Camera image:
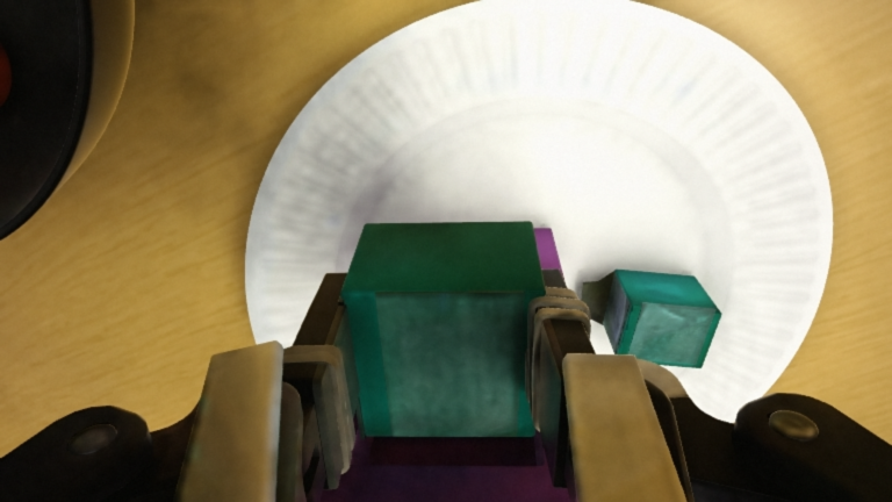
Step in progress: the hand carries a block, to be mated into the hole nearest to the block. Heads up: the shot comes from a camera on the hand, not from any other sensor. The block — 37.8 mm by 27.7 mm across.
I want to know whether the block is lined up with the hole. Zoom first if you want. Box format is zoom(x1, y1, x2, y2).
zoom(260, 162, 600, 502)
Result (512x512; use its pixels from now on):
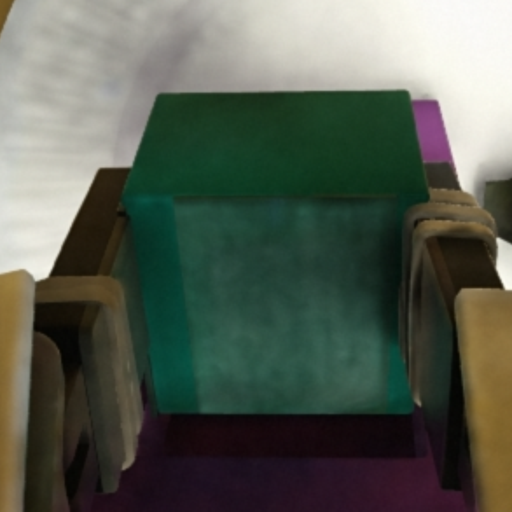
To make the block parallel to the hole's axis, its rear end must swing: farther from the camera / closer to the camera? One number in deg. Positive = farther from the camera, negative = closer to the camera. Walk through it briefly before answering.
Leading end at (285, 349)
30 mm back along its center line: (278, 193)
If it were straight, that would be at (279, 185)
The difference has a component of 7.3 px closer to the camera
At about 3.73 px/mm, that's 7.3 / 3.73 = 2.0 mm
Its rear end leans asin(2.0 / 30) = 4° that way, so its leading end points farther from the camera
Answer: 4
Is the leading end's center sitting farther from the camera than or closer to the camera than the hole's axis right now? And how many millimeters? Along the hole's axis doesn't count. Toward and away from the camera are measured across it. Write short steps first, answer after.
Leading end at (285, 349), hole at (285, 377)
Gap along the axis ≈ 3.6 mm
Pushed straight in, it lands at (286, 367)
Its miss has a component of 10.5 px farther from the camera
Scale that way ≈ 4.53 px/mm
Offset = 10.5 / 4.53 = 2.3 mm
Answer: 2.3 mm farther
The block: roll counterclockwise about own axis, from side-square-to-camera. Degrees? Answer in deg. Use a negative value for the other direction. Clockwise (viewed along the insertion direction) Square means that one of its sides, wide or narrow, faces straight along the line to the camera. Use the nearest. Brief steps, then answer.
Across its leading end, its midline runs from (165, 349) to (406, 349)
Square to the camera, that would run from (165, 355) to (405, 344)
So it's rolled about 3° clockwise
Answer: -3
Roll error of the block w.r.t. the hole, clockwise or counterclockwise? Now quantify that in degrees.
1 deg counterclockwise
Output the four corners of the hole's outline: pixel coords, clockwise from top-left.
(170, 309), (411, 313), (430, 462), (131, 455)
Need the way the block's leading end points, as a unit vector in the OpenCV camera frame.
[0.03, 0.85, 0.52]
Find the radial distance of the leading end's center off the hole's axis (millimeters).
2.3
